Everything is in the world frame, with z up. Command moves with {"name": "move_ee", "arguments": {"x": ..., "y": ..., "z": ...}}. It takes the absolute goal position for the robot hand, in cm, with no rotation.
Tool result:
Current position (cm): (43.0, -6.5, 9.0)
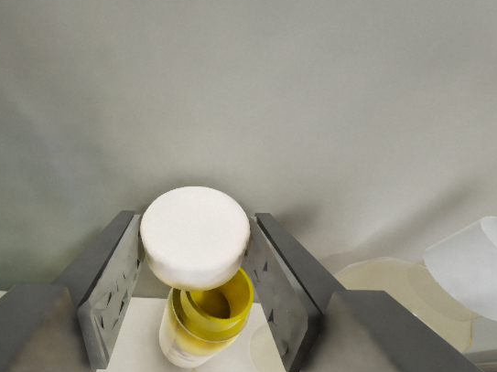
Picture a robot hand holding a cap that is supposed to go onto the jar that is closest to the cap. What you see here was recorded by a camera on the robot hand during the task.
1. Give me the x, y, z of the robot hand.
(43.0, -6.5, 9.0)
